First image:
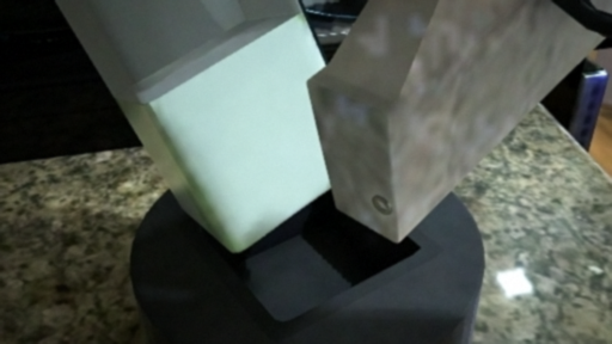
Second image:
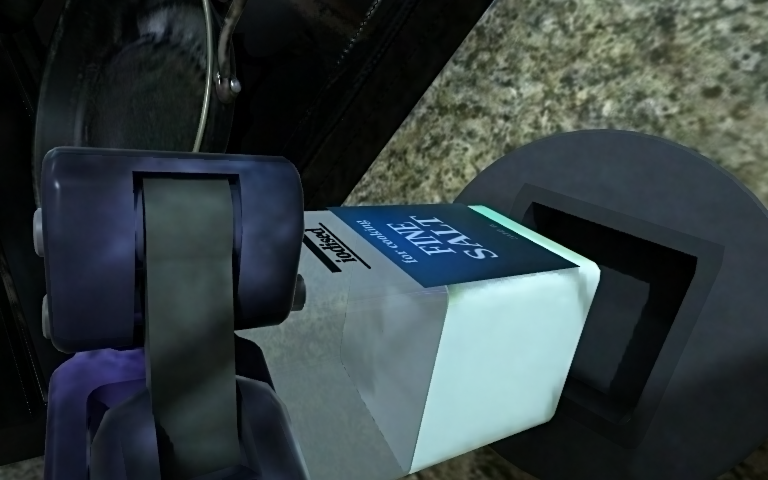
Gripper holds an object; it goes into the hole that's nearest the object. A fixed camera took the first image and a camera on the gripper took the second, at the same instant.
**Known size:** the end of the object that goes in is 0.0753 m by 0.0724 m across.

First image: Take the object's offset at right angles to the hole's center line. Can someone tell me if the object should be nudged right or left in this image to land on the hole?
It should be nudged right.
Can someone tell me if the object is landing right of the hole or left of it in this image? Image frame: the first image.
It's landing left of it.
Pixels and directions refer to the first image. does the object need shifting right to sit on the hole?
yes
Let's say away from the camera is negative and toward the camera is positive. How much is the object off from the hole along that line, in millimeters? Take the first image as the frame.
-12.3 mm
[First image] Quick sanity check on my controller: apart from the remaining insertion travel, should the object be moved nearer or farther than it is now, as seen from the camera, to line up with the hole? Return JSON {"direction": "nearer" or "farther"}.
{"direction": "nearer"}
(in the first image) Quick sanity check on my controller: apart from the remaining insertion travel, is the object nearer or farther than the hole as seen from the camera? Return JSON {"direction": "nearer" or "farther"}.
{"direction": "farther"}
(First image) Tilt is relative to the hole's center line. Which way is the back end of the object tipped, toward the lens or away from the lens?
Away from the lens
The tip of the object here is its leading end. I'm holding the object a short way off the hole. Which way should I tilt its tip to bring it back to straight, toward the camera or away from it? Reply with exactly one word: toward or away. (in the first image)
away
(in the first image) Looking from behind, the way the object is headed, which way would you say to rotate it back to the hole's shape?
Counterclockwise.
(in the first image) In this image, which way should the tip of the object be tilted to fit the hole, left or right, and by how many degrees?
Left, 22 degrees
